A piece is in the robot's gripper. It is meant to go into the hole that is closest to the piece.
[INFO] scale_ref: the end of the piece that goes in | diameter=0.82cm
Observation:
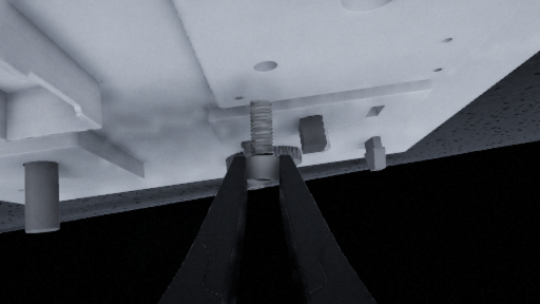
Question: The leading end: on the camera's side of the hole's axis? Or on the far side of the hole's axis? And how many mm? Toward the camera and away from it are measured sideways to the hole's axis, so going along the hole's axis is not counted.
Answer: Camera's side, 3.2 mm
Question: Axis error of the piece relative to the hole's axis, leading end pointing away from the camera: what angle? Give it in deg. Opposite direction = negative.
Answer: -5
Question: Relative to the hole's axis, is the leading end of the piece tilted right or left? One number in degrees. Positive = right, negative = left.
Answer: 7
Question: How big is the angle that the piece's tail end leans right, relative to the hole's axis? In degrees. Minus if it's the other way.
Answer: -7
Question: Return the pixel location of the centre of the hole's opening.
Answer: (265, 66)
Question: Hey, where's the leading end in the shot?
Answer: (260, 102)
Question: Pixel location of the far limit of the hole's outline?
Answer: (266, 71)
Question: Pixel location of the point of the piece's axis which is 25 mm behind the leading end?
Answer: (262, 170)
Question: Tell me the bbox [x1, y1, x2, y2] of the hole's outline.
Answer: [254, 61, 277, 71]
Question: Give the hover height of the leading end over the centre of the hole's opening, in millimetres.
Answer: 14.9 mm
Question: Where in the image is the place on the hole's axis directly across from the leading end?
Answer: (271, 103)
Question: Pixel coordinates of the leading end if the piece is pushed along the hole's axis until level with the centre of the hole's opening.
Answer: (255, 64)
